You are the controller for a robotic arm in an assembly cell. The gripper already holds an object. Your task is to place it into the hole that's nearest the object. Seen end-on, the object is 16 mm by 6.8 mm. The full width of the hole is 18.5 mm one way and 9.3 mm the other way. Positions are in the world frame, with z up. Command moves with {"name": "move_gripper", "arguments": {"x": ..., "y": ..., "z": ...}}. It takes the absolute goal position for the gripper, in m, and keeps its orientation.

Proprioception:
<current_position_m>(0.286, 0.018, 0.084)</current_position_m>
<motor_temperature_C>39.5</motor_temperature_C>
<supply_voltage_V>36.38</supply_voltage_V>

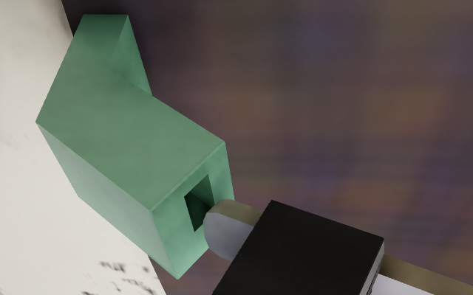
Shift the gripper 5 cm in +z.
{"name": "move_gripper", "arguments": {"x": 0.286, "y": 0.018, "z": 0.134}}
